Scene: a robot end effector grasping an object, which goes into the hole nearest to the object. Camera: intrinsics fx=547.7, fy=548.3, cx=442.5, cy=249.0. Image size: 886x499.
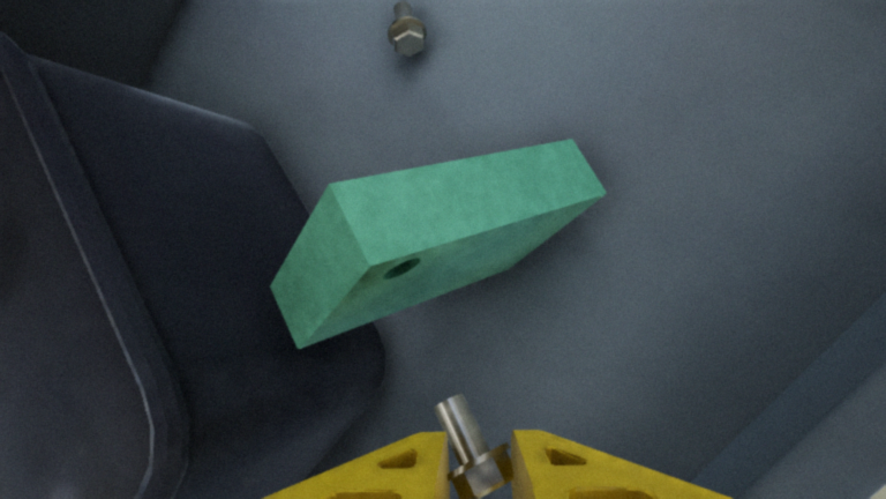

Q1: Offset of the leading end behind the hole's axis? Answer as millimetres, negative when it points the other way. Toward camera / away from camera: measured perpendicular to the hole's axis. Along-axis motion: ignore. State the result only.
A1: 3.0
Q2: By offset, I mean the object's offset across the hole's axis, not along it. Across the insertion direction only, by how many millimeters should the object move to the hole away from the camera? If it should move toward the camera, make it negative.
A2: -3.0 mm
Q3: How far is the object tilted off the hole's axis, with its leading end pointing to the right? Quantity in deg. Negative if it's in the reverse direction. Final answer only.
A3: 1
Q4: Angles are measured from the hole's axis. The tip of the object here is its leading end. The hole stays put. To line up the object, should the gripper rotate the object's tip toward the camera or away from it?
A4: Rotate the tip 8° toward the camera.
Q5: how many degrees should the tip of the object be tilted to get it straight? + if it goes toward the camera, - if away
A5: +8°
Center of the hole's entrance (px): (402,268)
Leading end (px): (448,401)
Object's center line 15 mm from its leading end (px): (486,481)
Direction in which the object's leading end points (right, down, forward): [-0.44, -0.82, 0.36]
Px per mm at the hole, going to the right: 5.3
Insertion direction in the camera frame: [-0.46, -0.86, 0.23]
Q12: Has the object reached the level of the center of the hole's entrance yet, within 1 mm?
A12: No
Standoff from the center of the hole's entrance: 25.3 mm
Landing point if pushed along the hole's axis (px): (387,280)
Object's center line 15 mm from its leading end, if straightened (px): (487,479)
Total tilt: 8°
